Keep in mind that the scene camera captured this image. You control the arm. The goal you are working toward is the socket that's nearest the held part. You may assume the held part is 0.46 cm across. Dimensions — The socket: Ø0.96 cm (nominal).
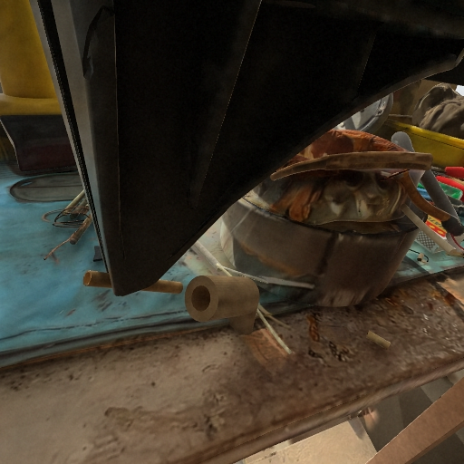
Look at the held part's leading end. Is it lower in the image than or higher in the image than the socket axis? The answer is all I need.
higher
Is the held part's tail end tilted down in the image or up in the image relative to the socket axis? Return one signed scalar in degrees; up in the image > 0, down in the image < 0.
5.1
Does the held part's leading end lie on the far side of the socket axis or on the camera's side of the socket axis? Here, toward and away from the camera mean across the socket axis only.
far side
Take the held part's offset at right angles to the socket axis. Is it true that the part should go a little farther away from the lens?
No
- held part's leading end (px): (179, 287)
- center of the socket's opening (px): (200, 298)
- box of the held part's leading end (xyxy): [175, 282, 183, 293]
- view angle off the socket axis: 41.4 degrees
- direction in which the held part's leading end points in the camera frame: [0.58, 0.24, 0.77]
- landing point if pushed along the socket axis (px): (182, 287)
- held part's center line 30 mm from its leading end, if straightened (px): (106, 289)
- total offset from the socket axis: 10.7 mm
